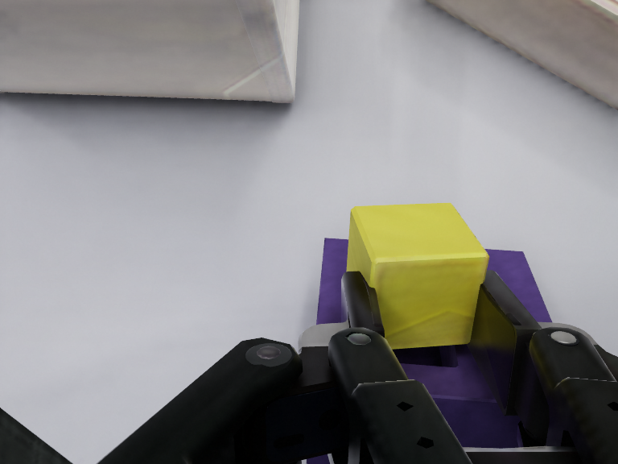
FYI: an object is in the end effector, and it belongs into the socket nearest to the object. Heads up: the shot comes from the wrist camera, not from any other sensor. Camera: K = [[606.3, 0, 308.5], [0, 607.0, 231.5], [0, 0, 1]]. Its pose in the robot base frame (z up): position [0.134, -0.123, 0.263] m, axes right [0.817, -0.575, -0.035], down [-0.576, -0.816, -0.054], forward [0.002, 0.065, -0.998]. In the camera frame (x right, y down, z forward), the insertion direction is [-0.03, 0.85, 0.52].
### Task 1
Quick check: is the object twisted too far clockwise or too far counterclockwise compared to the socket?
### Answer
counterclockwise

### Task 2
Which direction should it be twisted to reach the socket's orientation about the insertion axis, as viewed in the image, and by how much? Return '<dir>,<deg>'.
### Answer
clockwise,12

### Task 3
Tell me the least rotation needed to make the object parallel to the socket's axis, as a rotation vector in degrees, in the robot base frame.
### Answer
[1, 0, 0]

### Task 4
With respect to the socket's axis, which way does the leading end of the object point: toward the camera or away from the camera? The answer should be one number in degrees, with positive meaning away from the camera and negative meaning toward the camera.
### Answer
-1

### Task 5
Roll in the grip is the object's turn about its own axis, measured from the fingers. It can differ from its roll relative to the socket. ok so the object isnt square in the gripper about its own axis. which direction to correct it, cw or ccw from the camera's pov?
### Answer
cw

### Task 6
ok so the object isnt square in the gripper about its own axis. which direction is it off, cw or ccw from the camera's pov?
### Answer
ccw

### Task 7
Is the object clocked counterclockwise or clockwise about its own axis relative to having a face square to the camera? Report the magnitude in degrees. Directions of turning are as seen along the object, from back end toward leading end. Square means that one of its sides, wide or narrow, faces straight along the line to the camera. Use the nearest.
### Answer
counterclockwise, 21 degrees

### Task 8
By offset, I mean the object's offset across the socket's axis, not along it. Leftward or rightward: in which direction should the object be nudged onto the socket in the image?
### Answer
Leftward

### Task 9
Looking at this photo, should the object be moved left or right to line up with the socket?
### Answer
It should be moved left.

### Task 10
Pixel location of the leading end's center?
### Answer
(404, 317)

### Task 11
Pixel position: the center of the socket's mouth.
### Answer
(397, 328)

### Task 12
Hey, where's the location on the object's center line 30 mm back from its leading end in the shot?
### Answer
(417, 227)

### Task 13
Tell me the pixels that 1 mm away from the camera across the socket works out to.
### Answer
2.2

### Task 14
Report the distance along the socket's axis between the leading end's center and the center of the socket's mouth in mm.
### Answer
5 mm

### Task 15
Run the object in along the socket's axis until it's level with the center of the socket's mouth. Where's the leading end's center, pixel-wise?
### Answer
(402, 329)

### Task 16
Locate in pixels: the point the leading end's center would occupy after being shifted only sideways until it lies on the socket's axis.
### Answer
(399, 315)
